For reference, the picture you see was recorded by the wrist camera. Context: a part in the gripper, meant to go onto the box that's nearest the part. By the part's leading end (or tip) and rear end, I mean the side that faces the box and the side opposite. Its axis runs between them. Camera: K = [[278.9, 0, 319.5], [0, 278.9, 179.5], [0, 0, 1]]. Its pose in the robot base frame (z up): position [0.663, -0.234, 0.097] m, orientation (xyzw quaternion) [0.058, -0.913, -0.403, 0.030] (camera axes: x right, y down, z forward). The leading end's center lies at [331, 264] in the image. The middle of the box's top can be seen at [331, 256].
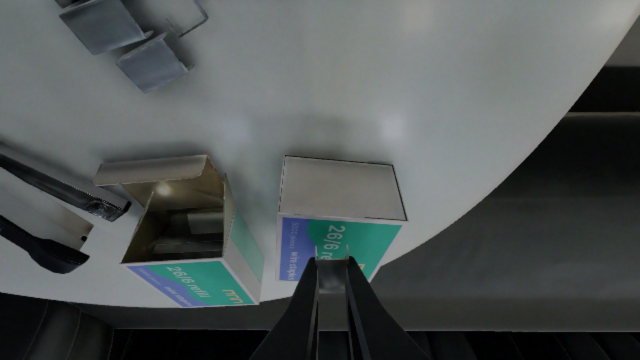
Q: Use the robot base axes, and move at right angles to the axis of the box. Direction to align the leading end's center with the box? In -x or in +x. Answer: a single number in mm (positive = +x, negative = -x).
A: -2.8
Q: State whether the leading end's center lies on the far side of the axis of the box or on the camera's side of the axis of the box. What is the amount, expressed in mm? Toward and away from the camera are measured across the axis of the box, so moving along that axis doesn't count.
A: Camera's side, 14.4 mm
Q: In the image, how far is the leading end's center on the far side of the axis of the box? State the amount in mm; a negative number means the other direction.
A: -14.4
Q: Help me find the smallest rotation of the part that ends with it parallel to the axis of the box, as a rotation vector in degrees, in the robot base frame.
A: [-2, 0, 0]
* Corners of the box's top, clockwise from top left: [276, 213], [410, 222], [368, 286], [274, 281]
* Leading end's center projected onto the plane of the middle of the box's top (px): [330, 241]
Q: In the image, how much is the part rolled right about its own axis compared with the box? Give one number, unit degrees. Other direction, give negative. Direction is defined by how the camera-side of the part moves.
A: -9
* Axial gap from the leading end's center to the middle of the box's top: 10.6 mm
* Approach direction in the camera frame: [-0.01, -0.74, 0.67]
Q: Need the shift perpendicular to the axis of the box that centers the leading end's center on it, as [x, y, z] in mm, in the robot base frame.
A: [-2.8, 14.2, 0.0]
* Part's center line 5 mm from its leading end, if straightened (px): [331, 275]
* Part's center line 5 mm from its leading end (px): [332, 275]
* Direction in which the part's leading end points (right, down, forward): [-0.01, -0.72, 0.70]
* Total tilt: 2 degrees
